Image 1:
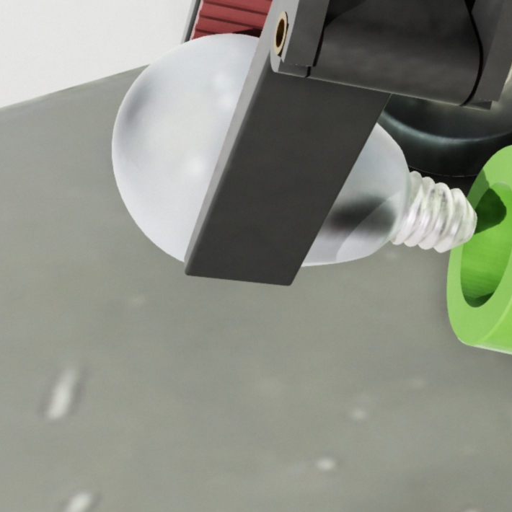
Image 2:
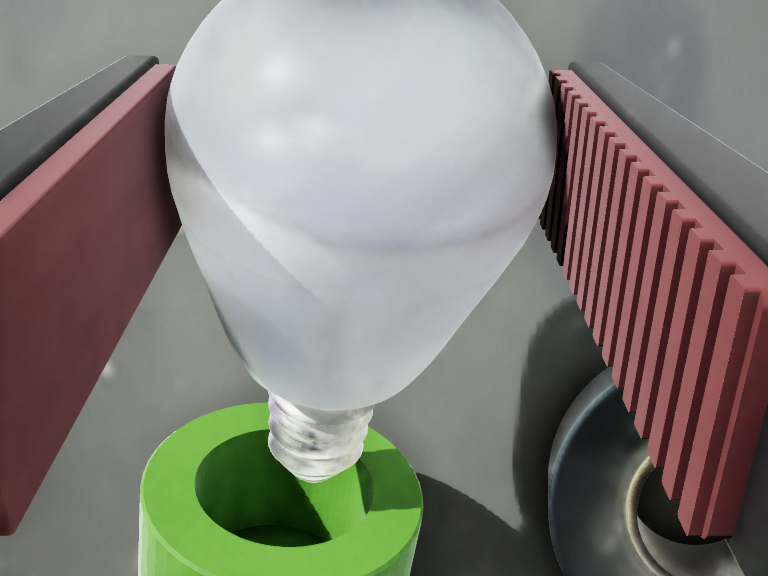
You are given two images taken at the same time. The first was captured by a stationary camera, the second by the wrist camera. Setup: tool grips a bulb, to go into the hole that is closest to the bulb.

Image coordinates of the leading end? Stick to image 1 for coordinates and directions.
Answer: (473, 227)

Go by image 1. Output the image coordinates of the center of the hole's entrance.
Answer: (486, 244)

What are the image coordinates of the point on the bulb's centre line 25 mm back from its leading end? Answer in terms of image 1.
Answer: (380, 199)

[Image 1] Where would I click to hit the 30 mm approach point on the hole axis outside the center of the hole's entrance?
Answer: (371, 215)

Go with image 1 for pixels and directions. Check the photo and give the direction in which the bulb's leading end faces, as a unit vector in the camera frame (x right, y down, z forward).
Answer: [0.90, 0.26, 0.34]

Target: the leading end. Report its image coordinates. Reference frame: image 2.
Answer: (311, 471)

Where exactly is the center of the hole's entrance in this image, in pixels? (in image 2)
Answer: (285, 482)

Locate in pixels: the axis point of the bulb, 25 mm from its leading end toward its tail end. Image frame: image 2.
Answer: (328, 356)

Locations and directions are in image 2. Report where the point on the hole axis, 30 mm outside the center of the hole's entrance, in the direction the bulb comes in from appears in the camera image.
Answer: (304, 338)

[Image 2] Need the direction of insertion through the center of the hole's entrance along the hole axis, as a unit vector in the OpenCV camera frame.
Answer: [-0.15, 0.88, 0.44]

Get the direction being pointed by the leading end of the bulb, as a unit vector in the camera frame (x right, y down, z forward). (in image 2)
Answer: [-0.15, 0.85, 0.50]

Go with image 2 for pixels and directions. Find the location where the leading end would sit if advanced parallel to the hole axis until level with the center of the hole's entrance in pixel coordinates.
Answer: (309, 486)

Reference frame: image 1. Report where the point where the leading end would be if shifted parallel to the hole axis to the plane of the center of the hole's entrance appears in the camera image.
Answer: (485, 230)

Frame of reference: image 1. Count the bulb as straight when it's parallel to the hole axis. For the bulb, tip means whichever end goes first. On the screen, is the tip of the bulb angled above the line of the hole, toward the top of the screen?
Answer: No

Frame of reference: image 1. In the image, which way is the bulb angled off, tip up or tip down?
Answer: Tip down

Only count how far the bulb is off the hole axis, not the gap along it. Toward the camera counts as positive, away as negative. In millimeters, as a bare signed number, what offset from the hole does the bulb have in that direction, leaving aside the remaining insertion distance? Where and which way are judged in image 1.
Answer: -3

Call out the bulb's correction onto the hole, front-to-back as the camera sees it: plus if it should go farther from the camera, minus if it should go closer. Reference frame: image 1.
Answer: -3 mm

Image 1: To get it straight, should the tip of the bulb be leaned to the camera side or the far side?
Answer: Lean it 3° to the camera side.

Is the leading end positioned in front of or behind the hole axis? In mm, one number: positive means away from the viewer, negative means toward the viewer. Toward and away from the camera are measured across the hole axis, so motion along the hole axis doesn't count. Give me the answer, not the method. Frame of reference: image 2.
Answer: 0
